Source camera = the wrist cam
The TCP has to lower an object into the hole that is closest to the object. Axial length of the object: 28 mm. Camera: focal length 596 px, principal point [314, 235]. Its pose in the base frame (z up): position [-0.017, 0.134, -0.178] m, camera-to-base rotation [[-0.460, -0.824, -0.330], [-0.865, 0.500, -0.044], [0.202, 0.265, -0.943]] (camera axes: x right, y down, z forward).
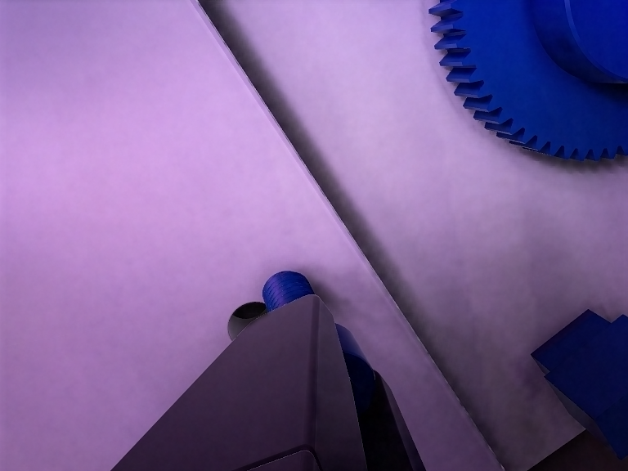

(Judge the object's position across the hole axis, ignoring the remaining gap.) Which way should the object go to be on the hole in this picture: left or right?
left

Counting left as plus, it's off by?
-7.1 mm

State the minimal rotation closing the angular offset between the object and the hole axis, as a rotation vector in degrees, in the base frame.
[1, 7, 0]

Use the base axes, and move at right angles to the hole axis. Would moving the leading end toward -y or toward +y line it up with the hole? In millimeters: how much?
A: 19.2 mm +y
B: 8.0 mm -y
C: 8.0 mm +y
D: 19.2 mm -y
C

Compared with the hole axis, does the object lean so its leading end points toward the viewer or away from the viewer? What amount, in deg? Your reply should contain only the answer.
toward, 7°

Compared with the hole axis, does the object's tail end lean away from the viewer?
yes

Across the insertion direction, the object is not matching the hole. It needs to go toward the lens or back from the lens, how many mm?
Back from the lens, 5.3 mm.

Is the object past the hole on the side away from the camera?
No

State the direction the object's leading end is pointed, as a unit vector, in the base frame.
[0.13, -0.01, -0.99]
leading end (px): [286, 290]
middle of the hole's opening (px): [254, 326]
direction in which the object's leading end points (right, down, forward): [-0.25, -0.38, 0.89]
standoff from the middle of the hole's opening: 2.3 mm
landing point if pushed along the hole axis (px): [284, 286]
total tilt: 8°
